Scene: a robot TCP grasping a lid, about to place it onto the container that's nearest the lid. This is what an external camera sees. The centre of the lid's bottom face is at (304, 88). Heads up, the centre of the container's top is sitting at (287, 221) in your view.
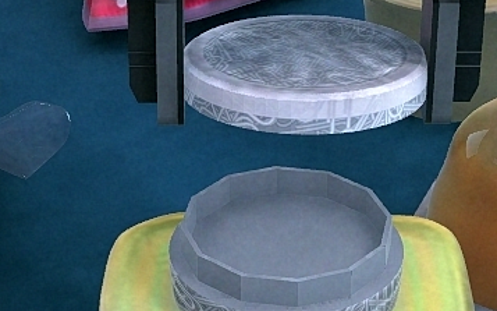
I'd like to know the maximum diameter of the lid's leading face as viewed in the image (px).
244 px
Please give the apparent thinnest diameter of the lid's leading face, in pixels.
86 px
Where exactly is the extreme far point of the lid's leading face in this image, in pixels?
(304, 48)
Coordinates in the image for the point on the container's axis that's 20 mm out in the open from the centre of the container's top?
(287, 155)
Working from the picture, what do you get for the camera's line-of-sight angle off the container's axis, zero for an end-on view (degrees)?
57 degrees
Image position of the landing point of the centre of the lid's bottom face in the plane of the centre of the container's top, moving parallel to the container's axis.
(302, 220)
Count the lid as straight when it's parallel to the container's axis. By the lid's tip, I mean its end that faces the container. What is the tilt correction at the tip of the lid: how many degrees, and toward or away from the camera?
8° away from the camera
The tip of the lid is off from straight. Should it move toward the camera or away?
away
